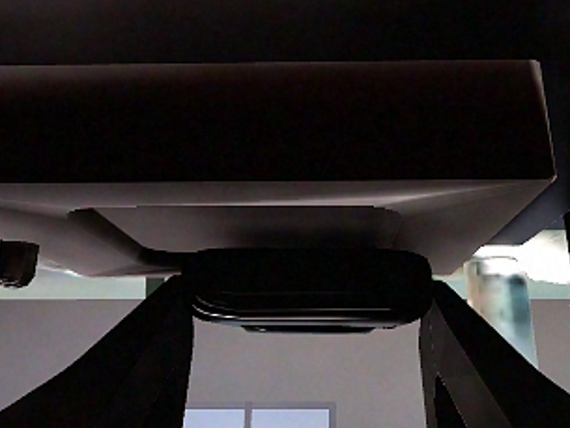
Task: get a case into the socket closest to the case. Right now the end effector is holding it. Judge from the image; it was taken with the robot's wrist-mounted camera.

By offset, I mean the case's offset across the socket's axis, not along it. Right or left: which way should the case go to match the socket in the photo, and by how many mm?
Left, 10 mm

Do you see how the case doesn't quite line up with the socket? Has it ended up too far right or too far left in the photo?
It's ended up too far right.

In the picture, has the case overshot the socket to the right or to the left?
It has overshot to the right.

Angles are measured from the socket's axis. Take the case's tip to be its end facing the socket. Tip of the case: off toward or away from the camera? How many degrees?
Toward, 3.1°

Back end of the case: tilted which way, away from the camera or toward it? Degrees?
Away from the camera, 3.1°

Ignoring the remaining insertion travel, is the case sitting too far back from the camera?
Yes.

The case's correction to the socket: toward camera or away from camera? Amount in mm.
Toward camera, 7 mm.
